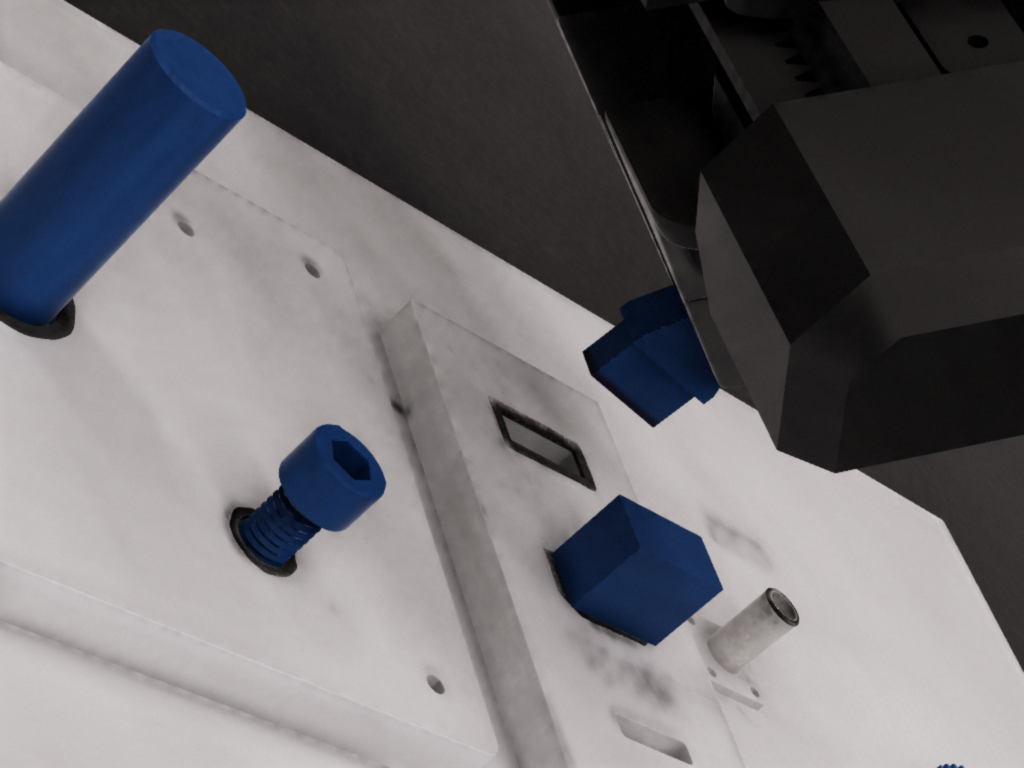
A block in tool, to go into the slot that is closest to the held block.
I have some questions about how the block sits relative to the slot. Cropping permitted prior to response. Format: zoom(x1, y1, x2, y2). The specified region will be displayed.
zoom(430, 240, 770, 580)
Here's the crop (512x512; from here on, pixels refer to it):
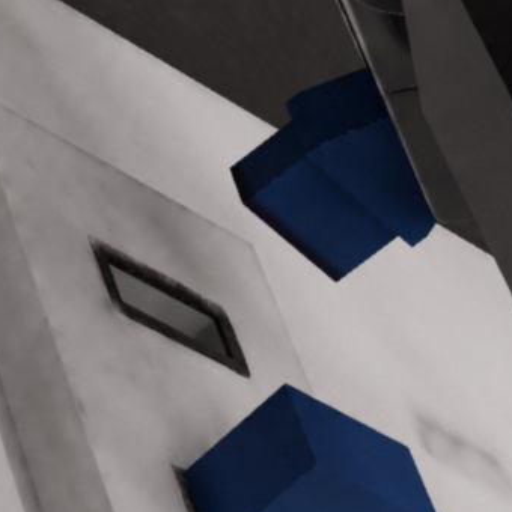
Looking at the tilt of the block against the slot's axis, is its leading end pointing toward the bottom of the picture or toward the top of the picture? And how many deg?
5 degrees up
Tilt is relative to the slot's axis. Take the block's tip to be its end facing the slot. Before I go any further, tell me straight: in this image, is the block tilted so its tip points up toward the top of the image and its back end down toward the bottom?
Yes
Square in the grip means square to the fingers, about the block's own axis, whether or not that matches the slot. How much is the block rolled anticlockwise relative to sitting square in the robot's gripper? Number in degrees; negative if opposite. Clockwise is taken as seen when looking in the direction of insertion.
-6
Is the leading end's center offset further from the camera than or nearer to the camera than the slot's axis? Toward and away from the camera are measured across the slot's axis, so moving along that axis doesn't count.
Further
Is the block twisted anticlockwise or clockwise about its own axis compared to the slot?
Clockwise
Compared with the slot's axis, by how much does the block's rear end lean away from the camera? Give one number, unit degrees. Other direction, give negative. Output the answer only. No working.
5
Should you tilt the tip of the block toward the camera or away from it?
away
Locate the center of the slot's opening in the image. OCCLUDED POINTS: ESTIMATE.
[170, 308]
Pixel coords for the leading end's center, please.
[283, 226]
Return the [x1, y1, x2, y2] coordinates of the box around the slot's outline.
[105, 255, 235, 360]
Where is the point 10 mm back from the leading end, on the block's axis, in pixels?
[350, 175]
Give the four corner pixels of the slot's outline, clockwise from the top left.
[105, 255], [217, 315], [235, 360], [122, 301]
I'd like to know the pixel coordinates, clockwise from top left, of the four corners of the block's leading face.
[229, 167], [322, 247], [336, 283], [242, 203]
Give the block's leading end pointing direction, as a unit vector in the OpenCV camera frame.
[-0.76, 0.59, 0.29]
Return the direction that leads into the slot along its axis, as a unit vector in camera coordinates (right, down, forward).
[-0.68, 0.63, 0.37]
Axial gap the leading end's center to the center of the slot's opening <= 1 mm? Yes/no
No
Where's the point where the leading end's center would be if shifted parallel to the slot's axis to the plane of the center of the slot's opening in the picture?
[183, 315]
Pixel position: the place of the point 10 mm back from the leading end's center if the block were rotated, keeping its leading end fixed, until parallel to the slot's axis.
[344, 171]
